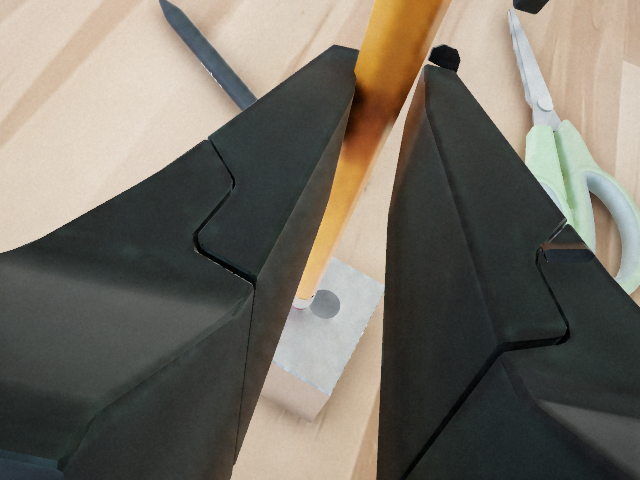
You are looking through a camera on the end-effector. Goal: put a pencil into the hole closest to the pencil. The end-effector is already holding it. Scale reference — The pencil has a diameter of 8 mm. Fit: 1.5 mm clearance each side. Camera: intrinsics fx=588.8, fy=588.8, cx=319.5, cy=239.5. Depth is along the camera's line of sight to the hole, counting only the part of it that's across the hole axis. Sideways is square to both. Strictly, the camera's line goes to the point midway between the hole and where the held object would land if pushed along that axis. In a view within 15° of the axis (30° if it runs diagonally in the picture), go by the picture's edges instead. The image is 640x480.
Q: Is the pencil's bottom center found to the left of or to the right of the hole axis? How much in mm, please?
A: 8 mm left
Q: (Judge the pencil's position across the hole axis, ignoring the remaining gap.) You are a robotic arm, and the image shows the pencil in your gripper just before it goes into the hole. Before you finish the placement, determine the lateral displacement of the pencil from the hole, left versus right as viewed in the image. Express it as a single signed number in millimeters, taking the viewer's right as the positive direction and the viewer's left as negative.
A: -8 mm
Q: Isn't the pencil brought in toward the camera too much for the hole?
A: Yes
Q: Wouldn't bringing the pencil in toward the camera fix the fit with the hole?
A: No
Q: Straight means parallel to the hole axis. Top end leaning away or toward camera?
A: toward
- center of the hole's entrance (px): (324, 303)
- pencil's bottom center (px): (299, 300)
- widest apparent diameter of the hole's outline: 32 px
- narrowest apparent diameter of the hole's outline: 28 px
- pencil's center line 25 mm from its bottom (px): (306, 282)
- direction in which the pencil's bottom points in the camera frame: [-0.11, 0.31, 0.94]
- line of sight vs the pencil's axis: 13°
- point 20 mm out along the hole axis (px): (338, 276)
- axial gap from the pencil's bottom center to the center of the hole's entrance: 3 mm
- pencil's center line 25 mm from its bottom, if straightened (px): (314, 263)
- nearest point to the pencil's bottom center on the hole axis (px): (326, 299)
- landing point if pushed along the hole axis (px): (297, 304)
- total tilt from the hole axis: 15°
